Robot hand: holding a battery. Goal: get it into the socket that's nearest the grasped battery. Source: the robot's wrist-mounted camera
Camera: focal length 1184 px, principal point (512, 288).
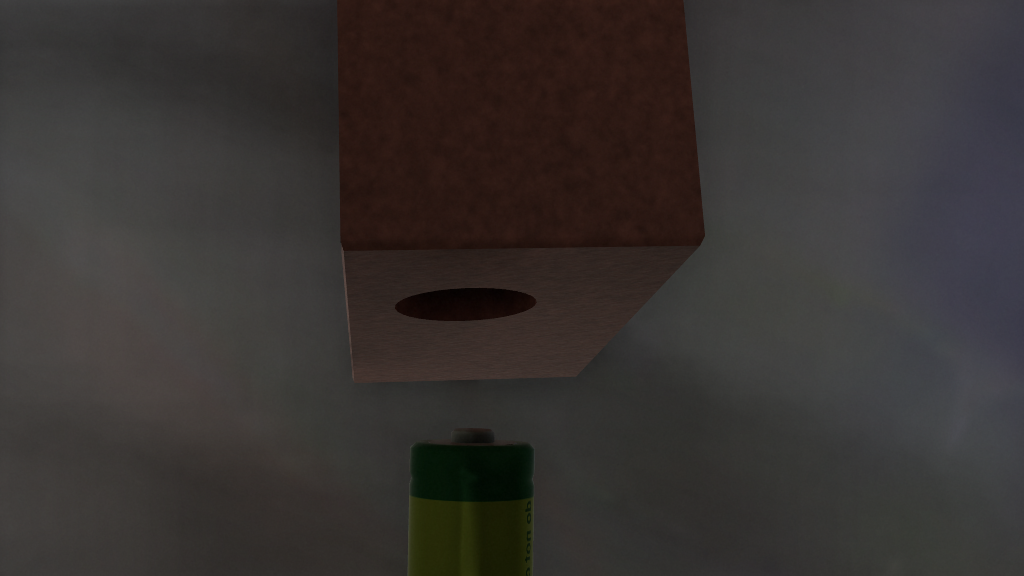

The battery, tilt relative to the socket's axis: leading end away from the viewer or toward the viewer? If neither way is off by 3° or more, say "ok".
toward
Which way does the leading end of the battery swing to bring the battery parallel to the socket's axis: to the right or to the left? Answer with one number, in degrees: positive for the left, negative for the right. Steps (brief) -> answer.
Leading end at (472, 429)
10 mm back along its center line: (470, 551)
If it were straight, that would be at (477, 552)
The difference has a component of 7.2 px to the left
At about 12.29 px/mm, that's 7.2 / 12.29 = 0.6 mm
Its tail end leans asin(0.6 / 10) = 3° that way, so its leading end points to the right
Answer: 3
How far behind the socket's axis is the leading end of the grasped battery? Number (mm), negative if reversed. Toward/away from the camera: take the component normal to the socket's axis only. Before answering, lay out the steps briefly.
Leading end at (472, 429), socket at (465, 305)
Gap along the axis ≈ 9.4 mm
Pushed straight in, it lands at (468, 318)
Its miss has a component of 13.1 px away from the viewer
Scale that way ≈ 2.72 px/mm
Offset = 13.1 / 2.72 = 4.8 mm
Answer: 4.8
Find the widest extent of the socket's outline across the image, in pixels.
142
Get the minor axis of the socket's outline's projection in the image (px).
33
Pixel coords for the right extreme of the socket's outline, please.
(536, 302)
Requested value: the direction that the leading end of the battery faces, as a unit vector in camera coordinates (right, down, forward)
[0.02, -1.00, 0.06]
